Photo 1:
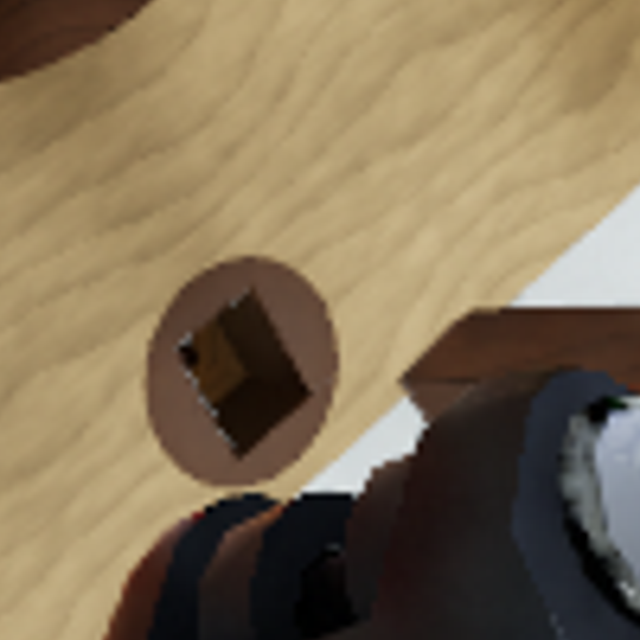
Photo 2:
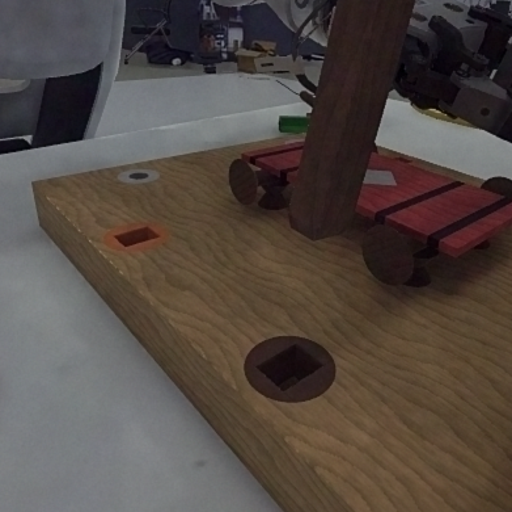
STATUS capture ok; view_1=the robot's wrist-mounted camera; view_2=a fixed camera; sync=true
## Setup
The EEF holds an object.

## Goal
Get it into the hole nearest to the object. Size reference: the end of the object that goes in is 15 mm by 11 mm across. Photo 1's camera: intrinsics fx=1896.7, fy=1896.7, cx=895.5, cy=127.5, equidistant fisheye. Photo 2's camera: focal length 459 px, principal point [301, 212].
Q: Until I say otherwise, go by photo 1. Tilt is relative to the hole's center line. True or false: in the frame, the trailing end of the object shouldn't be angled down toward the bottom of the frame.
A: False
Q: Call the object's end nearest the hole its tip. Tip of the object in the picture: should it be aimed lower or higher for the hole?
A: higher
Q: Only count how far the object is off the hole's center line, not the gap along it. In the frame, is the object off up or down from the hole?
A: up
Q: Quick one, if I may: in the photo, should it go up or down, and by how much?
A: Down, 4.0 mm
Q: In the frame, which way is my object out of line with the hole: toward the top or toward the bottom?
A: top
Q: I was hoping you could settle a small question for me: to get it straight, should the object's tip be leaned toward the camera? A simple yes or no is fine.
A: Yes
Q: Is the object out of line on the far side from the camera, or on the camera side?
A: On the camera side, 5.3 mm.
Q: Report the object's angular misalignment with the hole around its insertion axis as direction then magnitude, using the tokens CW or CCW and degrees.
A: CCW 4
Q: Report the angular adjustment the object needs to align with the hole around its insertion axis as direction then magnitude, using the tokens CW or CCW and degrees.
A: CW 4
